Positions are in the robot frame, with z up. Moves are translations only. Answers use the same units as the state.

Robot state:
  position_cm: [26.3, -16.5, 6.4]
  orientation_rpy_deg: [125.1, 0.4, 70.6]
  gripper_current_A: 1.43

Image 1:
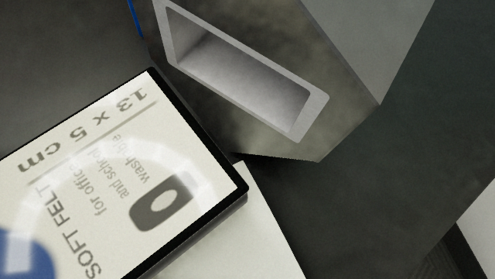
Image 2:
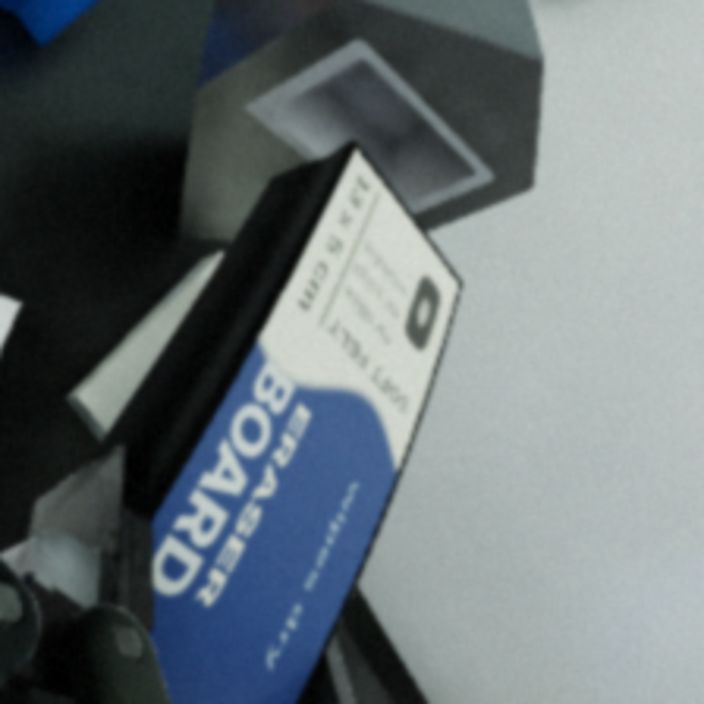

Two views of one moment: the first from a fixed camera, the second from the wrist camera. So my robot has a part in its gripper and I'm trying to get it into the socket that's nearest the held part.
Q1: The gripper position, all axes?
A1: [26.3, -16.5, 6.4]
